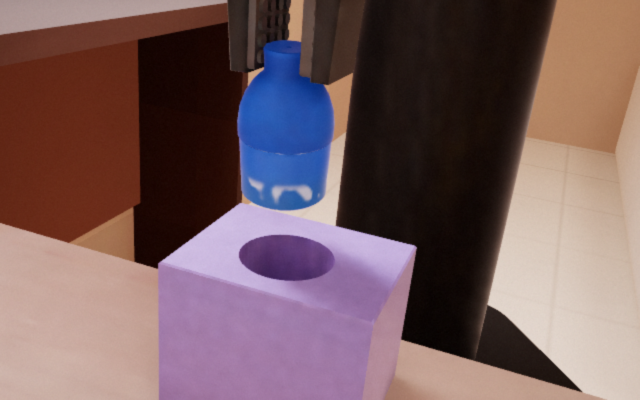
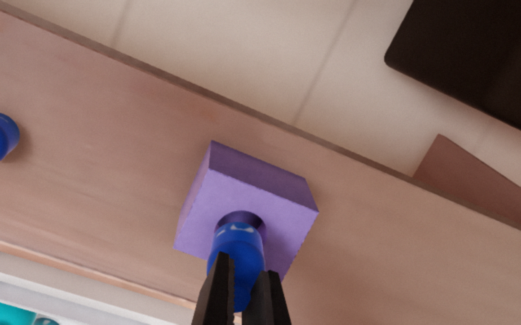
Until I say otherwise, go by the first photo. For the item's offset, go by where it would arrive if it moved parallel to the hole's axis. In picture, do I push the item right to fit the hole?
Yes

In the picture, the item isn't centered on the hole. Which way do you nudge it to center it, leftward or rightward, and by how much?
Rightward, 2.4 mm

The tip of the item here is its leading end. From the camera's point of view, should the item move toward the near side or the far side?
Toward the near side.

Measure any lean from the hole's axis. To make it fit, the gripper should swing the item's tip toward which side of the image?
Left

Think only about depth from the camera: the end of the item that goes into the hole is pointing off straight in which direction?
Away from the camera

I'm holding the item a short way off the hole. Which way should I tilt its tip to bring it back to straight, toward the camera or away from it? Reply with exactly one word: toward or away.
toward

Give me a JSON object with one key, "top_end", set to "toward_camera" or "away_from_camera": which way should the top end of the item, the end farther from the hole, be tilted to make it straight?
{"top_end": "away_from_camera"}
